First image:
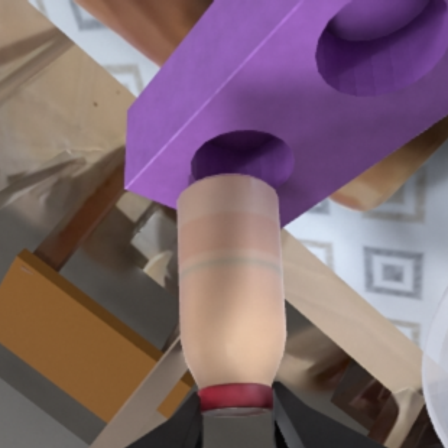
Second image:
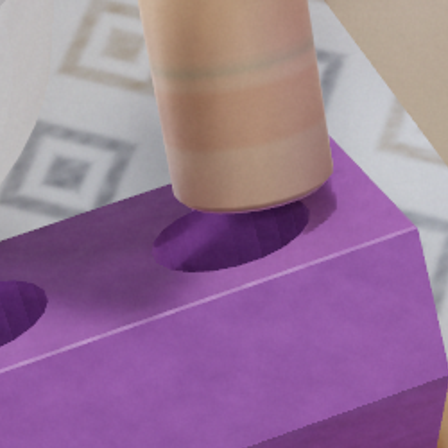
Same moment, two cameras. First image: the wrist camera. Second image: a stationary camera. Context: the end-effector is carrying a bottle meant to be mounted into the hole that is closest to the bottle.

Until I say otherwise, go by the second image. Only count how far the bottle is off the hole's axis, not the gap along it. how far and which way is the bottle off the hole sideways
8 mm right
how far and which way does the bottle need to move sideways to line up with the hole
8 mm left
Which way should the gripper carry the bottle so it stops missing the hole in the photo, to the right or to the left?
It should carry it to the left.
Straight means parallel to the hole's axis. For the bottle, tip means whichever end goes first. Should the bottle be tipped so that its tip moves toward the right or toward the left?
Its tip should move toward the right.
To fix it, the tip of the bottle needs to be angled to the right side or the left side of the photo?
It needs to be angled to the right side.
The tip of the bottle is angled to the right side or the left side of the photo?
It is angled to the left side.
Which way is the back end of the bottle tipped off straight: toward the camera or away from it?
The back end is tipped away from the camera.
